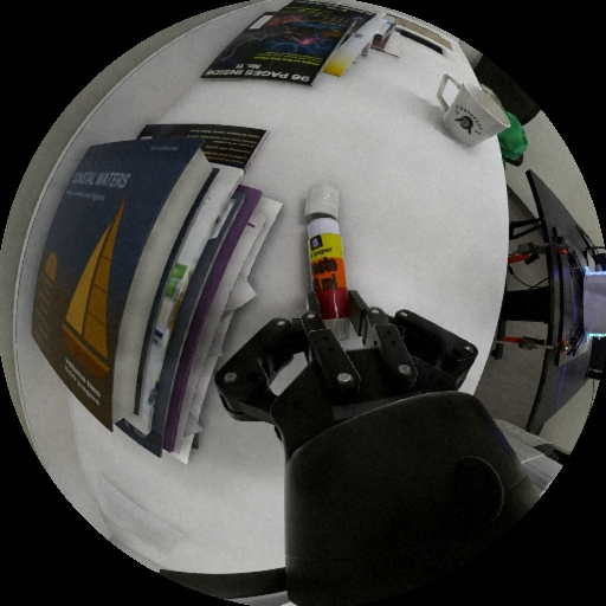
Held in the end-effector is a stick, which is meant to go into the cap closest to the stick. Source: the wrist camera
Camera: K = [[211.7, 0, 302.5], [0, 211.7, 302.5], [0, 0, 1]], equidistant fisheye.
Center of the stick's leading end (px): (322, 223)
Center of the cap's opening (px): (320, 219)
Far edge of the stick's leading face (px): (322, 228)
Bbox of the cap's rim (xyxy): [305, 212, 336, 224]
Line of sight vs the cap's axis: 66°
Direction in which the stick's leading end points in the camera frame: [-0.08, -0.99, 0.07]
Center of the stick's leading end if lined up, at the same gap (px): (320, 223)
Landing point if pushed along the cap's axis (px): (323, 219)
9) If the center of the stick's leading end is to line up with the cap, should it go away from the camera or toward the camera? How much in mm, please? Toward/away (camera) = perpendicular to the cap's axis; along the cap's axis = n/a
Unclear from this view: somewhere between 6.0 mm toward and 6.0 mm away. A closer look or another angle would help.
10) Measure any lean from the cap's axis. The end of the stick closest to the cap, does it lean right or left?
It leans left.
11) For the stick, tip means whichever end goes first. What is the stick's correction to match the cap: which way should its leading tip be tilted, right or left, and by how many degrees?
Right, 10 degrees
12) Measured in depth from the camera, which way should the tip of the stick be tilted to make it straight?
Toward the camera
